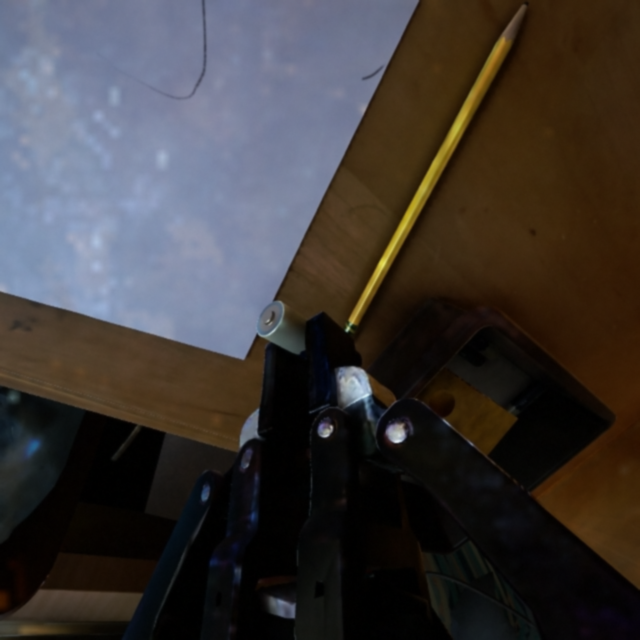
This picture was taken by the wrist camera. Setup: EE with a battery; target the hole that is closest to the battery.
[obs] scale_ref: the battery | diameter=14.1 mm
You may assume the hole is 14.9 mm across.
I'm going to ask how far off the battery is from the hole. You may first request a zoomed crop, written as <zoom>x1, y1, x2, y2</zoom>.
<zoom>200, 220, 510, 530</zoom>
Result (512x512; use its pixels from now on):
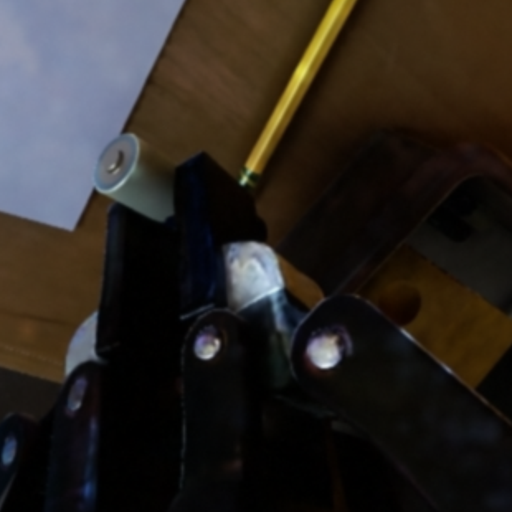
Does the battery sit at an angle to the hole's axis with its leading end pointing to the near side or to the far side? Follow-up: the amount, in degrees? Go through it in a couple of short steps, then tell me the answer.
If it were straight, the battery would be seen about 55° from end-on
It's seen about 40° from end-on
Its rear end leans 55 - 40 = 15° to the near side, so its leading end points to the far side
So: 15° to the far side
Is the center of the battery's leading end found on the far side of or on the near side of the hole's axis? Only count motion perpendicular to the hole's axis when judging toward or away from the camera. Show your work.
Leading end at [246, 238], hole at [398, 303]
Gap along the axis ≈ 56.9 mm
Pushed straight in, it lands at [371, 307]
Its miss has a component of 21.4 px to the far side
Scale that way ≈ 2.7 px/mm
Offset = 21.4 / 2.7 = 7.9 mm
So: far side
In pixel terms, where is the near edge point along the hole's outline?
[418, 313]
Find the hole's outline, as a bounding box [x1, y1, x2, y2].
[377, 280, 420, 326]
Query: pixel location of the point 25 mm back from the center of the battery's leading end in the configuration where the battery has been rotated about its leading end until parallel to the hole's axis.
[175, 198]
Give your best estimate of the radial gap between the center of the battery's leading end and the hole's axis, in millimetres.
9.7
